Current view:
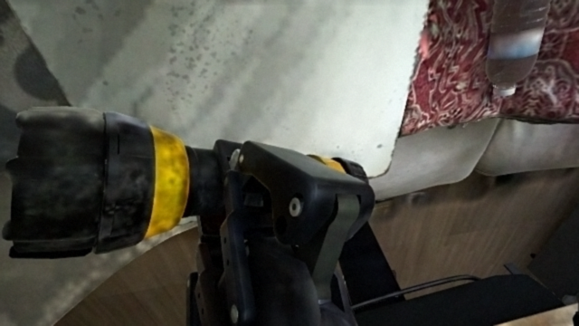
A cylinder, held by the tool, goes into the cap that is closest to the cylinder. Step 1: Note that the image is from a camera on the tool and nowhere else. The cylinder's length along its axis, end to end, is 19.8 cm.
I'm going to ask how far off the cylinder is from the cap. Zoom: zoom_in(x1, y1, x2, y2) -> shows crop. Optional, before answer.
zoom_in(130, 26, 430, 326)
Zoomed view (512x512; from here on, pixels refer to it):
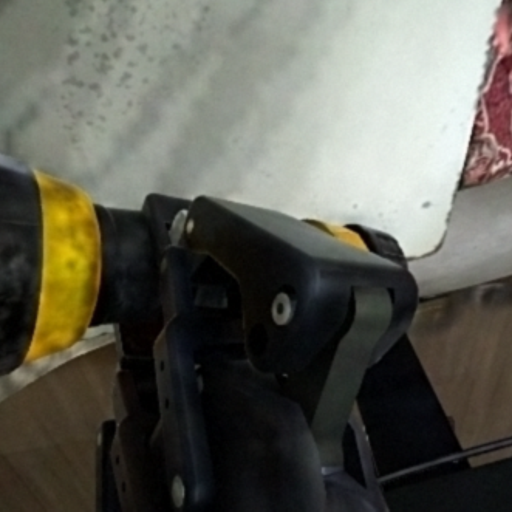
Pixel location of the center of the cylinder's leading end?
(337, 268)
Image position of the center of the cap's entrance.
(346, 269)
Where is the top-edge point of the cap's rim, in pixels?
(350, 227)
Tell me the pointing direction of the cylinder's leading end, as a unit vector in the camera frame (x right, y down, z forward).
[0.75, 0.06, 0.65]
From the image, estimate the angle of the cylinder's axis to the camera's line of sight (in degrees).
40 deg
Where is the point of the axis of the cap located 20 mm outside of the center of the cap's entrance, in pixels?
(317, 265)
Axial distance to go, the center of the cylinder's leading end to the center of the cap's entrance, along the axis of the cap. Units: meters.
0.0081 m
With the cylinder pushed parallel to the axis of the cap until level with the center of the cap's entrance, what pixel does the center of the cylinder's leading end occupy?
(348, 269)
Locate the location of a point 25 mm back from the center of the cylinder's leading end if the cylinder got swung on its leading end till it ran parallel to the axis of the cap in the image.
(299, 263)
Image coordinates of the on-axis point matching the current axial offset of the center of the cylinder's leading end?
(334, 267)
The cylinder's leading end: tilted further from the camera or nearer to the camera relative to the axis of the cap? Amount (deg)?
further, 12 deg
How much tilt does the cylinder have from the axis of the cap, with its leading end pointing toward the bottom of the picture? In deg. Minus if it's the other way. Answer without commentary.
-4
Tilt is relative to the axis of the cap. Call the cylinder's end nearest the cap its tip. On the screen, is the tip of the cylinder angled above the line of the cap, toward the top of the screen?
Yes
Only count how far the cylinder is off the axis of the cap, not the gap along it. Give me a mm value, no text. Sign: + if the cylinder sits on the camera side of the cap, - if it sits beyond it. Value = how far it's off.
2.4
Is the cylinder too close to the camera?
Yes.
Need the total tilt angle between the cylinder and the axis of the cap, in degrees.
13 deg
